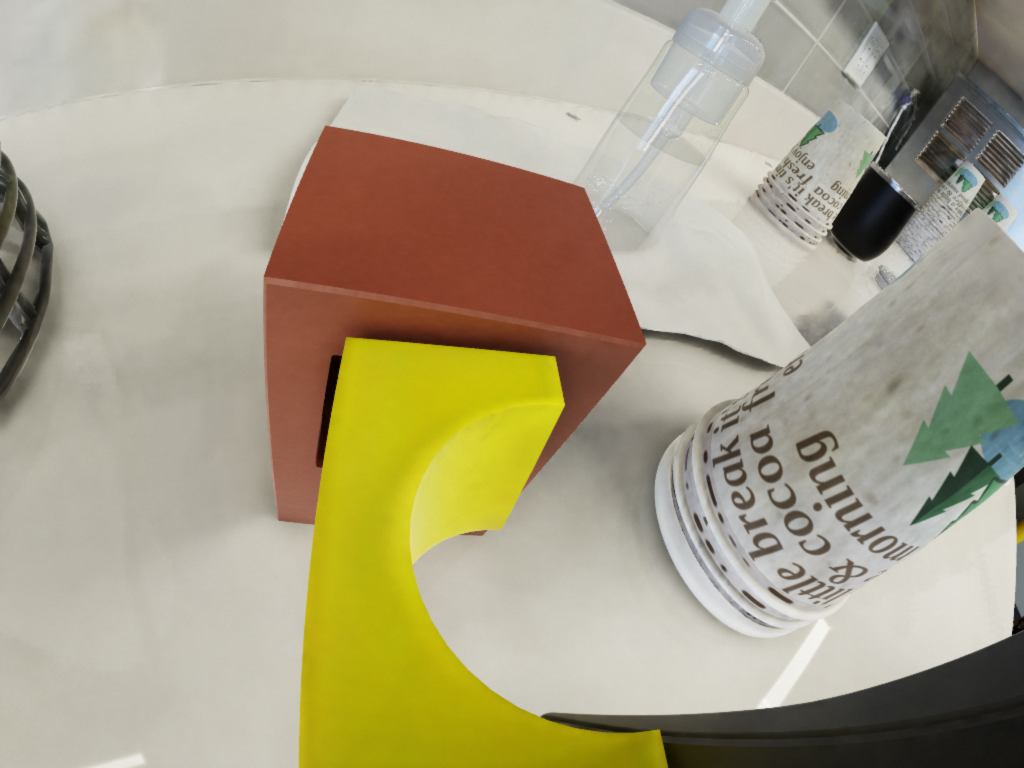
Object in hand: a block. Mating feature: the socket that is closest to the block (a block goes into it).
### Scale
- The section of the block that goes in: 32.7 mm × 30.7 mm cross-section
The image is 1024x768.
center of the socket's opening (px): [418, 428]
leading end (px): [431, 417]
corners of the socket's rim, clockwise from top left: [326, 346], [552, 379], [481, 482], [315, 466]
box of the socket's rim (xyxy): [315, 346, 552, 482]
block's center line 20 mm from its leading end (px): [433, 527]
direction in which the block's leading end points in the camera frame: [-0.12, -0.68, 0.72]
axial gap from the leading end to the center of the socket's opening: 4 mm
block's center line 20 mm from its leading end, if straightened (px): [435, 538]
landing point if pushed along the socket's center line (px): [430, 397]
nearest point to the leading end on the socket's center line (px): [419, 447]
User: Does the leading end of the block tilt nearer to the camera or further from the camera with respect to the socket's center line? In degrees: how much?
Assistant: 10 degrees further
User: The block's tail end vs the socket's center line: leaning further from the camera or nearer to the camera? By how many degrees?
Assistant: 10 degrees nearer
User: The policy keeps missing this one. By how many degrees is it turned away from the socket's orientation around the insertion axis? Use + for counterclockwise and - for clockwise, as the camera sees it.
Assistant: 2°
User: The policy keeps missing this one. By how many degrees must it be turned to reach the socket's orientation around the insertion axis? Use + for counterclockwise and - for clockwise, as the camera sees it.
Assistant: -2°
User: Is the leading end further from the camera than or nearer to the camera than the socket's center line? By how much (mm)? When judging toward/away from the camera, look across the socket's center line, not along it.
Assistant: 10 mm nearer
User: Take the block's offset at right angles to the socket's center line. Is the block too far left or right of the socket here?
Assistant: right
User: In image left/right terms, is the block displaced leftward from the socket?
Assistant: No
